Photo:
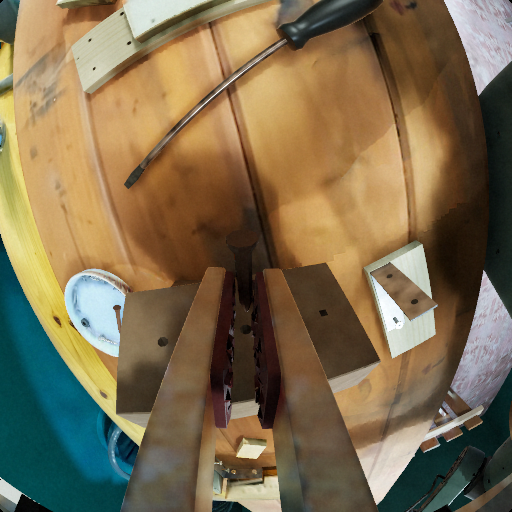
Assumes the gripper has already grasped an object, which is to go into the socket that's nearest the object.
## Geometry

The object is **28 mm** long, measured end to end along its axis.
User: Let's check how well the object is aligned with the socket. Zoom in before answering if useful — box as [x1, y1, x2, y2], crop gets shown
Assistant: [170, 250, 350, 430]
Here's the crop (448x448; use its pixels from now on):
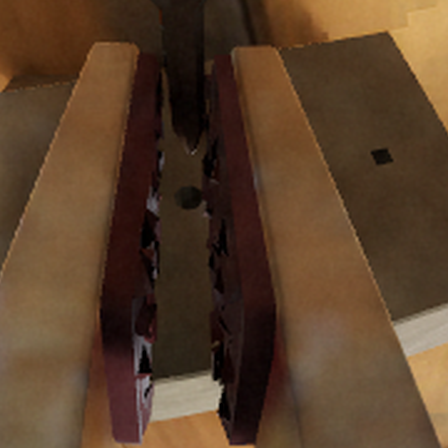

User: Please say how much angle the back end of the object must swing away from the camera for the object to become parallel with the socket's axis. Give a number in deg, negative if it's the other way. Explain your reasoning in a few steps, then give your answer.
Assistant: If it were straight, the object would be seen about 35° from end-on
It's seen about 40° from end-on
Its back end leans 40 - 35 = 5° farther from the camera, so its leading end points closer to the camera
So: -5

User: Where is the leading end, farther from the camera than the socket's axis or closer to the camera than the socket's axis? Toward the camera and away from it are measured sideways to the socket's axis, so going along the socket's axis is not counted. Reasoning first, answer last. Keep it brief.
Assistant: Leading end at (190, 151), socket at (188, 197)
Gap along the axis ≈ 29.0 mm
Pushed straight in, it lands at (193, 249)
Its miss has a component of 52.1 px closer to the camera
Scale that way ≈ 5.06 px/mm
Offset = 52.1 / 5.06 = 10.3 mm
So: closer

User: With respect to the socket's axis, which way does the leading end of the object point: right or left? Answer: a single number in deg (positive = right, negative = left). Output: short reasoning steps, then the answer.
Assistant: Leading end at (190, 151)
20 mm back along its center line: (182, 30)
If it were straight, that would be at (187, 41)
The difference has a component of 4.4 px left
At about 9.46 px/mm, that's 4.4 / 9.46 = 0.5 mm
Its back end leans asin(0.5 / 20) = 1° that way, so its leading end points right
So: 1
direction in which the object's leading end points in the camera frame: [0.02, 0.80, 0.61]
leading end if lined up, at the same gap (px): (184, 91)
